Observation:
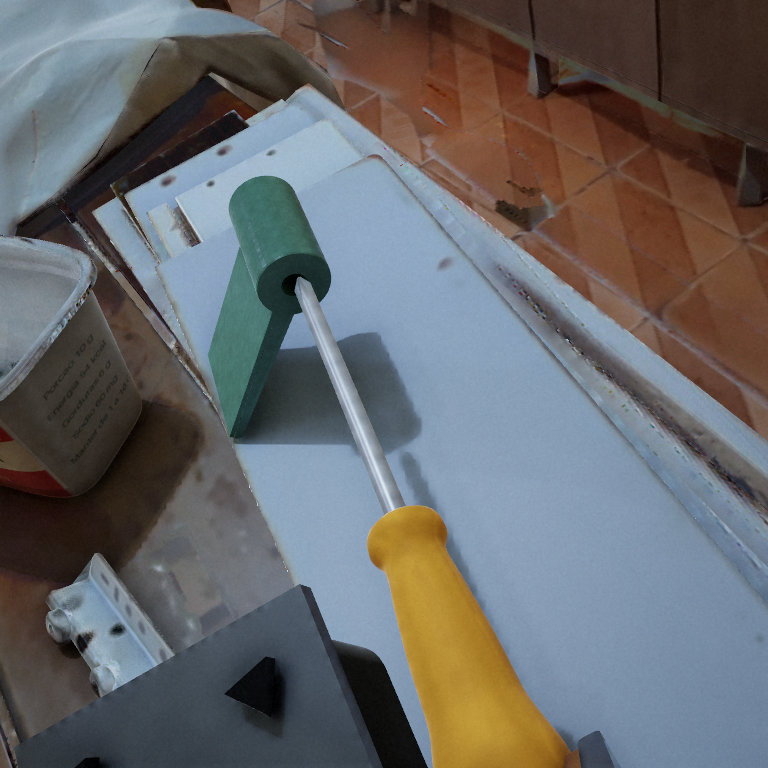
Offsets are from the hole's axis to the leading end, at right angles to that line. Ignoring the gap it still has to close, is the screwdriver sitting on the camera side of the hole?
Yes
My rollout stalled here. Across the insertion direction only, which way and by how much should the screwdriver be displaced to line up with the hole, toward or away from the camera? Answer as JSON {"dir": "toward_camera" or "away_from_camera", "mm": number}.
{"dir": "away_from_camera", "mm": 4.9}
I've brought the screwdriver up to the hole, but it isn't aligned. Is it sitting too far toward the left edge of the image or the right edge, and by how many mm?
The right edge, 1.8 mm
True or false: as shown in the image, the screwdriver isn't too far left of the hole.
True
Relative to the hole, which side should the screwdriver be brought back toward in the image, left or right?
Left
